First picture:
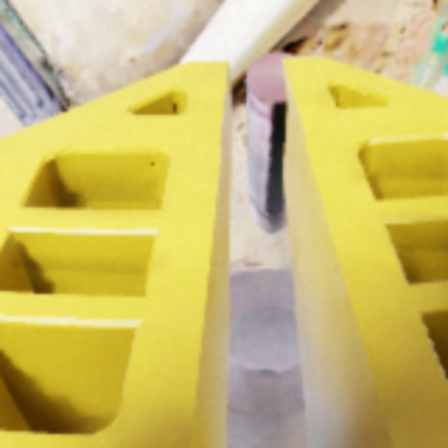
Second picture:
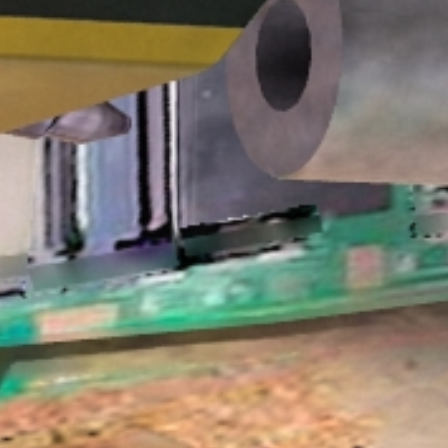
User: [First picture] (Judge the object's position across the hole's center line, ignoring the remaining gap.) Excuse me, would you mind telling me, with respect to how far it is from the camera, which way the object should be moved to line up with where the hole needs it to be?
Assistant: Nearer the camera
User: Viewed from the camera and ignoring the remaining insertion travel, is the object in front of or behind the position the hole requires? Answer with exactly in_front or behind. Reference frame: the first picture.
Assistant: behind
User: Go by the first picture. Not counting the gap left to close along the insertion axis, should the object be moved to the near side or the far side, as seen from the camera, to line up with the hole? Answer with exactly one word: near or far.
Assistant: near
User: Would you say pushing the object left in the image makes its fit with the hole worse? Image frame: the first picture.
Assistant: Yes
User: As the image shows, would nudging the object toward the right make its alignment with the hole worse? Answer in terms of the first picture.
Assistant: No
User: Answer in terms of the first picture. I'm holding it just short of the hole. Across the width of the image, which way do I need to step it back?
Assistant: To the right.
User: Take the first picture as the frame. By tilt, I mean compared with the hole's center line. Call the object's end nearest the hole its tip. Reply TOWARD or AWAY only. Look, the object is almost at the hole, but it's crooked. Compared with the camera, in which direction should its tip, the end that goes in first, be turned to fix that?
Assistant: TOWARD
